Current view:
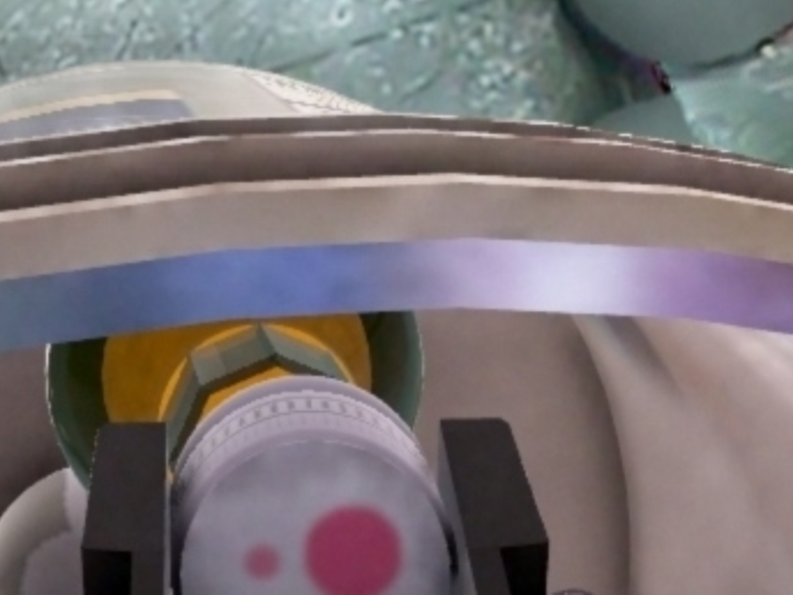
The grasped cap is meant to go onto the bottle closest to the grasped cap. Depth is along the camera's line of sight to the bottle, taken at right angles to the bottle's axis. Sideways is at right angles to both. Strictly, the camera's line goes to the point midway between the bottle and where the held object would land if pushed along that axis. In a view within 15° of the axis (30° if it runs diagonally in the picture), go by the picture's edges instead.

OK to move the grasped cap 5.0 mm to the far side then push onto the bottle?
No. That move goes the wrong way. Tilt the grasped cap's rear end 5.0° right, pivoting on its leading end. Move the grasped cap 5.0 mm to the near side. Then slide it straight on.
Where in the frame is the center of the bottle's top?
(274, 461)
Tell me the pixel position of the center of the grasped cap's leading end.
(302, 507)
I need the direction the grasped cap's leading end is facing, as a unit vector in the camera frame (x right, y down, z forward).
[-0.01, -0.01, 1.00]
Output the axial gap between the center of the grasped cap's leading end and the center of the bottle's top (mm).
2.8
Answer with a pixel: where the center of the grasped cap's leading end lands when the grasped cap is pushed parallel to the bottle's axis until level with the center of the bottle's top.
(298, 499)
